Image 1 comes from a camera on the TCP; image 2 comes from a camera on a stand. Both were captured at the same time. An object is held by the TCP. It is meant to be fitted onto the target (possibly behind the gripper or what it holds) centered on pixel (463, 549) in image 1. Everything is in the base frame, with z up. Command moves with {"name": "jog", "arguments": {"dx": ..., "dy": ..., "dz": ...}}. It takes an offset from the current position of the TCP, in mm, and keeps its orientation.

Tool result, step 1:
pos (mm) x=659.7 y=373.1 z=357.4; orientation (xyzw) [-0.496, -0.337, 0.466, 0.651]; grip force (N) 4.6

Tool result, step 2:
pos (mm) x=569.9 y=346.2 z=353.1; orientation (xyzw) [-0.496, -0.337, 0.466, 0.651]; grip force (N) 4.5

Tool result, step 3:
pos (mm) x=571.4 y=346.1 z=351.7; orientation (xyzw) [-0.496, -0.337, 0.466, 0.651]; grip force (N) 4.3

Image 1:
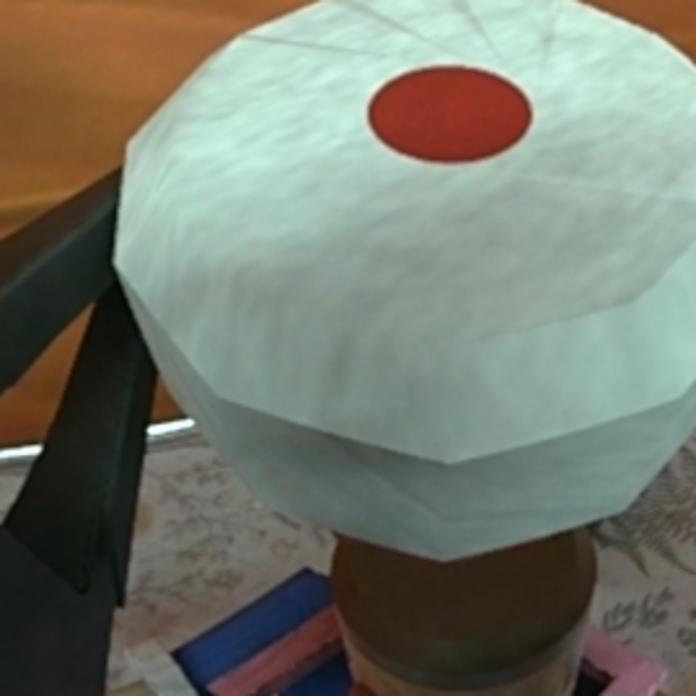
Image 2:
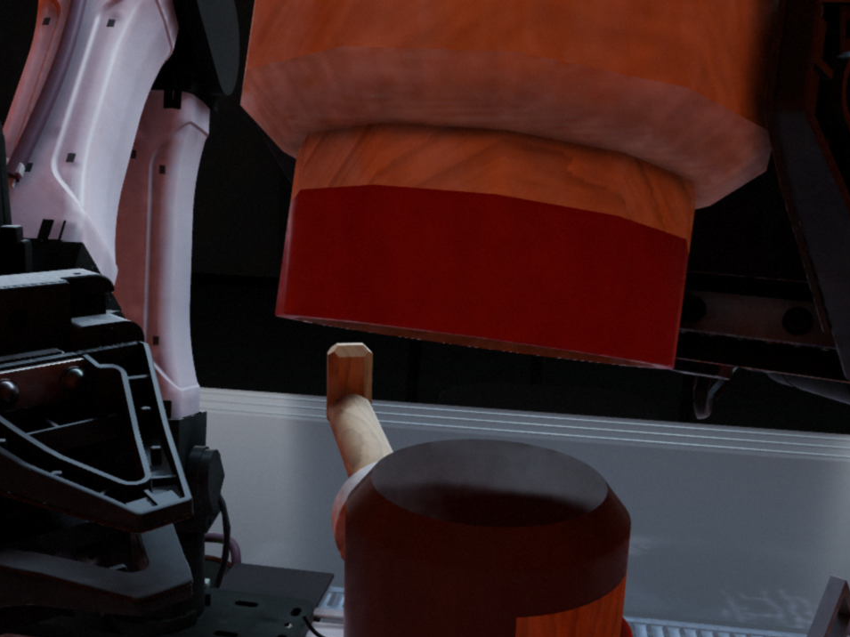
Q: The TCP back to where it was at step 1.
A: {"name": "jog", "arguments": {"dx": 88.3, "dy": 27.0, "dz": 5.7}}

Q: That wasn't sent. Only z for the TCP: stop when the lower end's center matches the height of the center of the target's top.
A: {"name": "jog", "arguments": {"dx": 0.0, "dy": 0.0, "dz": -25.1}}
